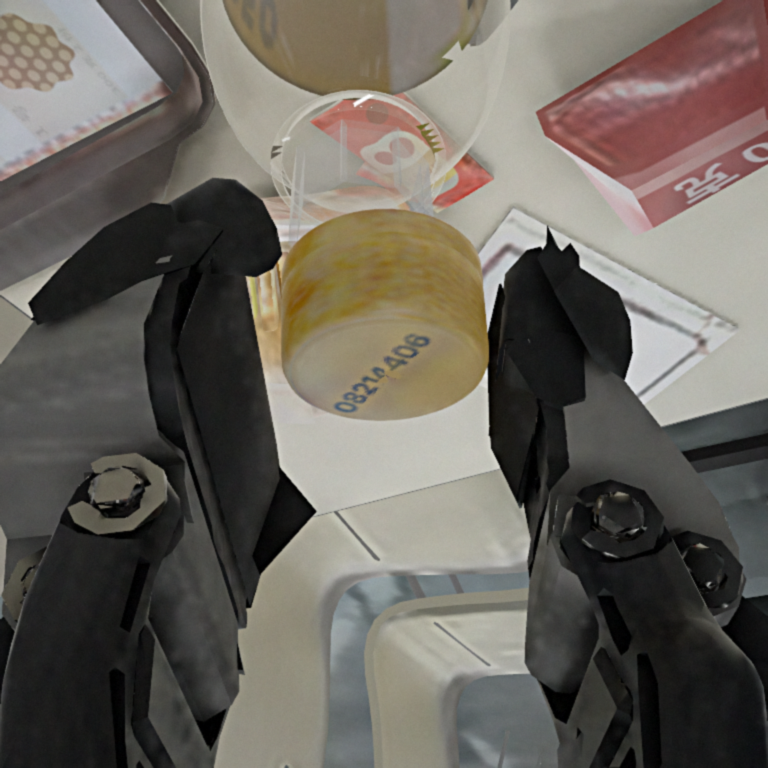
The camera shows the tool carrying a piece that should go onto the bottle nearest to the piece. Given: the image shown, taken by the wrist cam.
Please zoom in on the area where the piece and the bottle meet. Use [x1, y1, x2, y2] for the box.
[200, 50, 670, 520]
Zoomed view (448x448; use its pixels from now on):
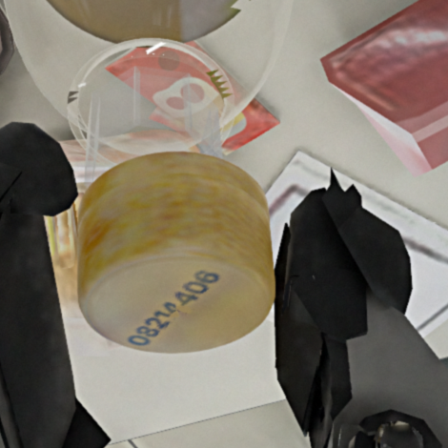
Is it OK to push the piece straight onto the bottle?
No. Swing the piece's back end 5° towards the camera, pivoting on its leading end. Shift the piece 3.2 mm left and 4.7 mm away from the camera. Then push it straight on.
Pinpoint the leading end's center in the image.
(173, 215)
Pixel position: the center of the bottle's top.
(152, 173)
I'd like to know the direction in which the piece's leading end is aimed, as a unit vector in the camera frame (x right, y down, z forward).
[-0.03, -0.85, 0.52]
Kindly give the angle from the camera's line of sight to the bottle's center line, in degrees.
43
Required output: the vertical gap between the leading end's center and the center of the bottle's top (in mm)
14.4
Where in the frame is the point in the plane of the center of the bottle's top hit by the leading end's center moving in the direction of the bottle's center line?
(171, 151)
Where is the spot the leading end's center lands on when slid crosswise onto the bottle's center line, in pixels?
(153, 236)
